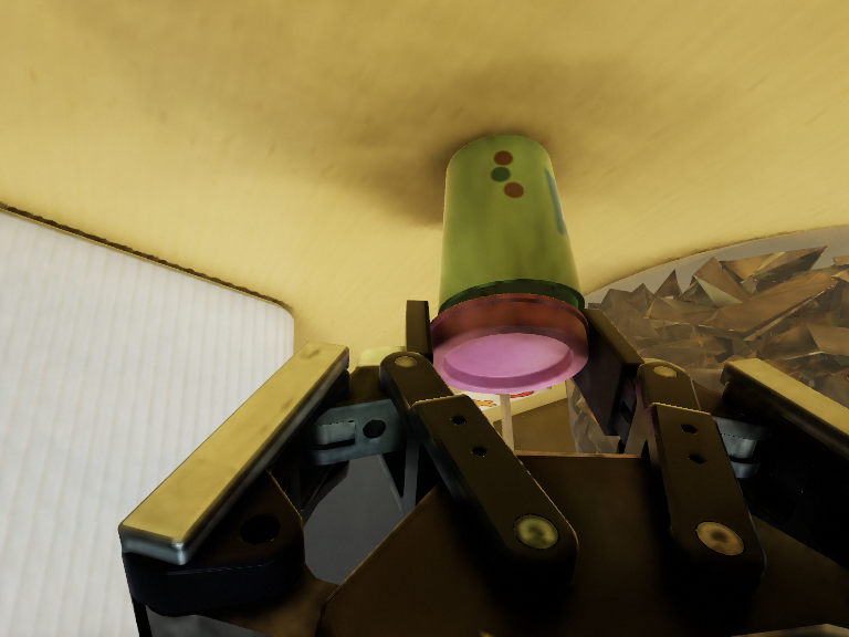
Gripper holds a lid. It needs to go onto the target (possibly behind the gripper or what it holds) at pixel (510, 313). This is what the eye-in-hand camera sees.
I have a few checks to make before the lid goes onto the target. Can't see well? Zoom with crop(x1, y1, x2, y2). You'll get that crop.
crop(320, 140, 630, 450)
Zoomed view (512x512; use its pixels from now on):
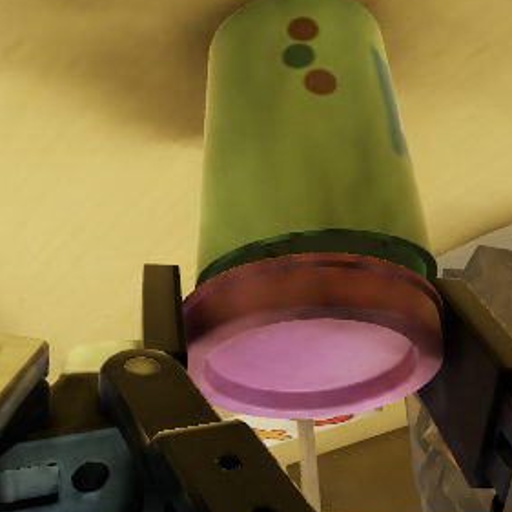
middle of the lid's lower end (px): [305, 324]
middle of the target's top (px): [314, 286]
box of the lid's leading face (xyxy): [172, 252, 443, 380]
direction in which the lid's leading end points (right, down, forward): [0.00, -0.87, 0.50]
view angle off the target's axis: 66°
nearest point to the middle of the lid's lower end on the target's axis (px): [317, 324]
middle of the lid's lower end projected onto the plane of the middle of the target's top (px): [302, 286]

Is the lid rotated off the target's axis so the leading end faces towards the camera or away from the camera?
away

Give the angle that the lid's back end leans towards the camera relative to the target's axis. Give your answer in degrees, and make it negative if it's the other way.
6

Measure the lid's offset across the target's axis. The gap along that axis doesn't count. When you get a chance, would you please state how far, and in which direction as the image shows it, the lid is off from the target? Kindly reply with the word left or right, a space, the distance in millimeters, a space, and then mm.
left 2 mm

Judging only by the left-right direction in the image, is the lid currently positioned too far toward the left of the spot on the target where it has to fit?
Yes
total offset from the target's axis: 2 mm
